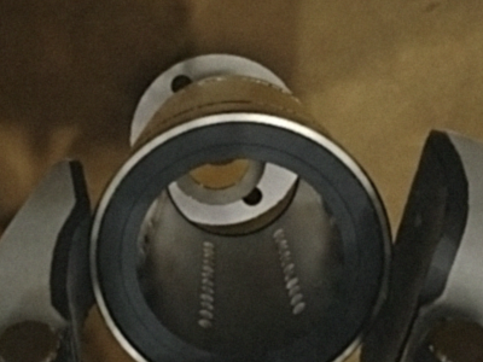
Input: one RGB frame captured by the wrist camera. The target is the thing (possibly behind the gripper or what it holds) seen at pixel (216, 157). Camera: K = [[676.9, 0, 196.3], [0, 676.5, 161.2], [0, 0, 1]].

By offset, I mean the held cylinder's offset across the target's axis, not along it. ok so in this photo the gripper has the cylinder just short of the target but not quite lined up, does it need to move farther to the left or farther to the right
farther to the left
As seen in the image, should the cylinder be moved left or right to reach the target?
Left
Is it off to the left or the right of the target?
right
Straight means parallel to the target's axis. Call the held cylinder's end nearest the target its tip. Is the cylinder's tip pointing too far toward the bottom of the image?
Yes
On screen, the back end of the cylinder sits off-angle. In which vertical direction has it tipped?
Up
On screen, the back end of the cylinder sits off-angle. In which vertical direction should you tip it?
Down
